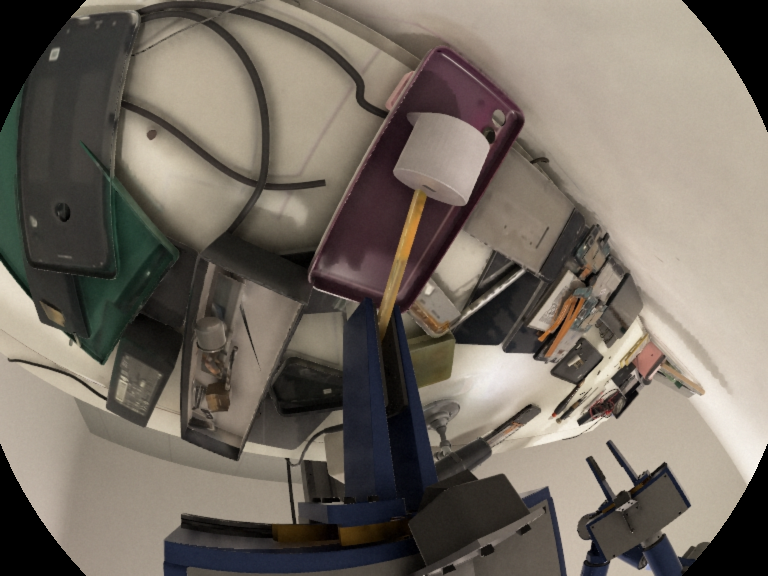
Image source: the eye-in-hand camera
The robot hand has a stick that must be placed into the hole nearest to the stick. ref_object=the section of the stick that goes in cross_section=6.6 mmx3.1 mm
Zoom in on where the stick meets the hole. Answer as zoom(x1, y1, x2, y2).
zoom(370, 160, 470, 260)
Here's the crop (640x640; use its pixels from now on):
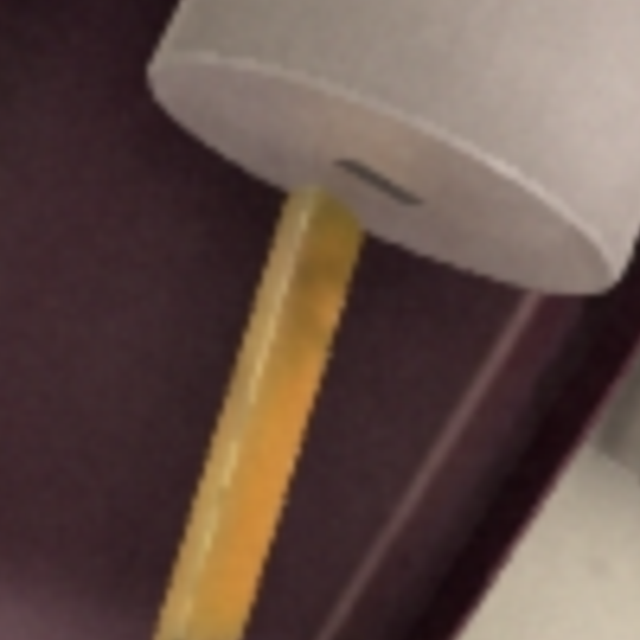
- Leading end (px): (330, 199)
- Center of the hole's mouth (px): (380, 182)
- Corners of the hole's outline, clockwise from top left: (328, 159), (354, 159), (430, 206), (403, 204)
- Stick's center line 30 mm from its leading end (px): (216, 570)
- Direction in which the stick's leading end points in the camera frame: [0.30, -0.95, -0.03]
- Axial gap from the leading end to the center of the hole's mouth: 1.5 mm
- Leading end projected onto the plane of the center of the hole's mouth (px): (337, 182)
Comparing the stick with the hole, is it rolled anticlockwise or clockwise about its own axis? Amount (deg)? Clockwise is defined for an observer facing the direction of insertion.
Hard to tell from this view: somewhere between 32° clockwise and 2° anticlockwise. I'd look again from closer, or from another side.
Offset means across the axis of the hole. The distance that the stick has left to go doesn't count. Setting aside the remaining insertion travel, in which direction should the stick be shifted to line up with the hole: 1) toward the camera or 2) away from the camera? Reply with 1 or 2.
1
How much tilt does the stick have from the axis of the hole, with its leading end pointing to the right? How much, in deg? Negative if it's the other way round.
-7
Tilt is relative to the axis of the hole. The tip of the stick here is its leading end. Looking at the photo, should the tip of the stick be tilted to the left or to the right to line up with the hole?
To the right.
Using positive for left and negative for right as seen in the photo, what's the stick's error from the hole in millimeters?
+2.9 mm
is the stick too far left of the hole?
yes
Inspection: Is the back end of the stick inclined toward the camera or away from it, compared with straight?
The back end is inclined 7° toward the camera.
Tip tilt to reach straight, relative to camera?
7° toward the camera.
